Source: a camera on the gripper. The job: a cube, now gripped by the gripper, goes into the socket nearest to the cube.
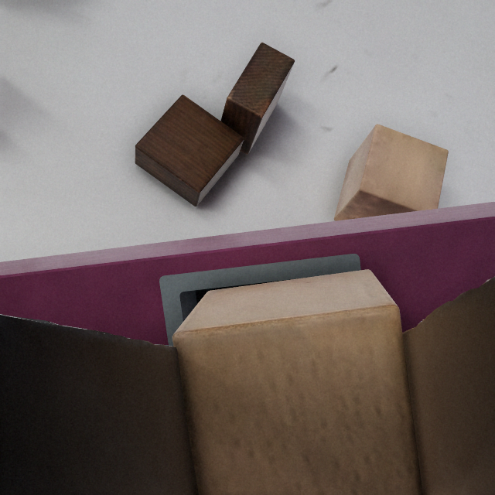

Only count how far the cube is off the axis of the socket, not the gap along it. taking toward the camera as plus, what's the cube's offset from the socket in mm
+2 mm

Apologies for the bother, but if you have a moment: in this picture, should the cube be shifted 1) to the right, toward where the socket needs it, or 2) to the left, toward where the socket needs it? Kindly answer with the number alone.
2

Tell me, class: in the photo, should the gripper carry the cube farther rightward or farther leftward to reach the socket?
It should carry it farther leftward.

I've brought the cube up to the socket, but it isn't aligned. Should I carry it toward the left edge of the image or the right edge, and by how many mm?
The left edge, 5 mm
